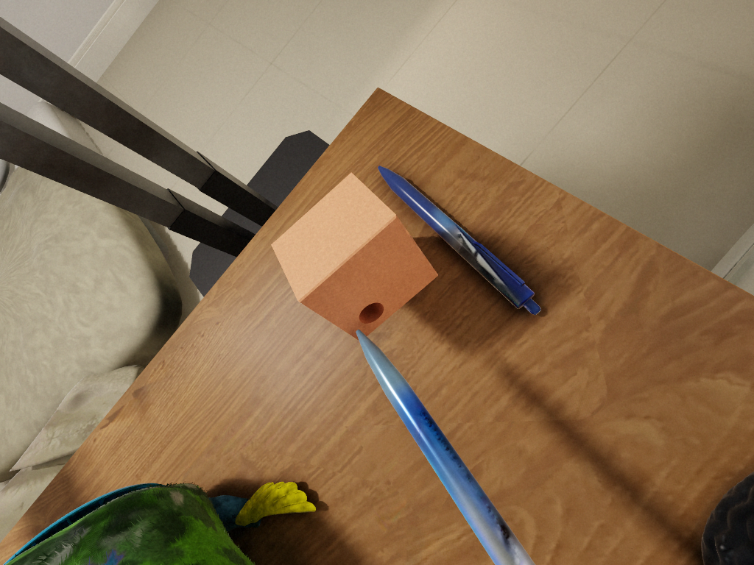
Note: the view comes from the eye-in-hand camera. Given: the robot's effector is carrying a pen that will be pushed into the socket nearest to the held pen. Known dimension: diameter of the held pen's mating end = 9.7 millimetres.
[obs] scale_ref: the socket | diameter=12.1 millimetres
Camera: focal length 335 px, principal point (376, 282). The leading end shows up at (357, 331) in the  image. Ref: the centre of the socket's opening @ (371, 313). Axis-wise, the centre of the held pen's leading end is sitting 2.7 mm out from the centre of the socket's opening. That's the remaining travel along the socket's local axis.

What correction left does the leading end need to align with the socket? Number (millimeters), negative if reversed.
-9.3
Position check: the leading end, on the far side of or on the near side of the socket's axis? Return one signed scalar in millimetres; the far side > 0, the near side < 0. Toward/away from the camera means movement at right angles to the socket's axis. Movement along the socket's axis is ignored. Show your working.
Leading end at (357, 331), socket at (371, 313)
Gap along the axis ≈ 2.7 mm
Pushed straight in, it lands at (355, 326)
Its miss has a component of 2.5 px to the far side
Scale that way ≈ 1.37 px/mm
Offset = 2.5 / 1.37 = 1.8 mm
Answer: 1.8
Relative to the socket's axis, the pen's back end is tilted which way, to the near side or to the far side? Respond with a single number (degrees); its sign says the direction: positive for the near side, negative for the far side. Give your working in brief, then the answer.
If it were straight, the pen would be seen about 54° from end-on
It's seen about 62° from end-on
Its back end leans 62 - 54 = 8° to the far side, so its leading end points to the near side
Answer: -8
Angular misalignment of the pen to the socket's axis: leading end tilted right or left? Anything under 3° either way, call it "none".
none
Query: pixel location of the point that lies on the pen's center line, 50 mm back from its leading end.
(427, 434)
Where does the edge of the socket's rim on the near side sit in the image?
(367, 305)
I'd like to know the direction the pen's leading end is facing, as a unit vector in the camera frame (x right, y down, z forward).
[-0.53, -0.66, 0.54]
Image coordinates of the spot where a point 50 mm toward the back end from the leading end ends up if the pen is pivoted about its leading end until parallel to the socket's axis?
(419, 433)
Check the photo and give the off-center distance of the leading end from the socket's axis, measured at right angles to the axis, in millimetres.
9.4 mm
